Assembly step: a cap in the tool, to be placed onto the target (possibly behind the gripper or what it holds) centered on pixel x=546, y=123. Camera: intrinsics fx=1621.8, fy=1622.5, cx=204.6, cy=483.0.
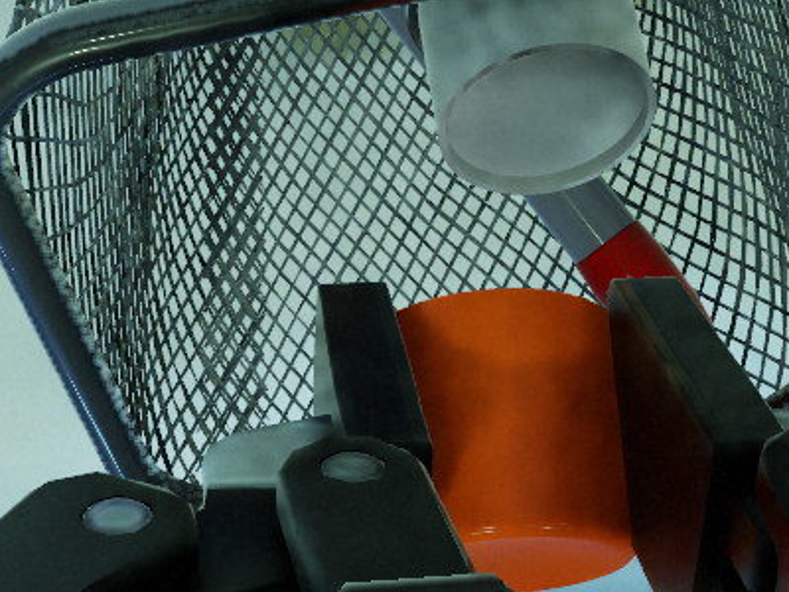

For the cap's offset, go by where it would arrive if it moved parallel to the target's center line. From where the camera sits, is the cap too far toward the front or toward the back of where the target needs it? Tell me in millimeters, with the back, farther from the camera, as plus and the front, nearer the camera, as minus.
+6.5 mm

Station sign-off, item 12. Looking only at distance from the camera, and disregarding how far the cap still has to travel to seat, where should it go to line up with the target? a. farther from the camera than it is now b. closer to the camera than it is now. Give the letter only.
b

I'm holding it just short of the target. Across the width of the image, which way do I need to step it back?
To the right.

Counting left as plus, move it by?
-10.6 mm

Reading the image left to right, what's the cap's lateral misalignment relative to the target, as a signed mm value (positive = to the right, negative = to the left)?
-10.6 mm

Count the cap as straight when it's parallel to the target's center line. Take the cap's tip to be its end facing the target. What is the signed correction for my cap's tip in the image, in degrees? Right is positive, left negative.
-5°

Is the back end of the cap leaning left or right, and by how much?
Left, 5°

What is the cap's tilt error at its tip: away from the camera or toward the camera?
The tip is off by 13° toward the camera.

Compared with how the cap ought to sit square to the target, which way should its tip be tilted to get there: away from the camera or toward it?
Away from the camera

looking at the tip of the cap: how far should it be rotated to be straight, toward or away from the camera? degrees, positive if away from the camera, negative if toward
+13°
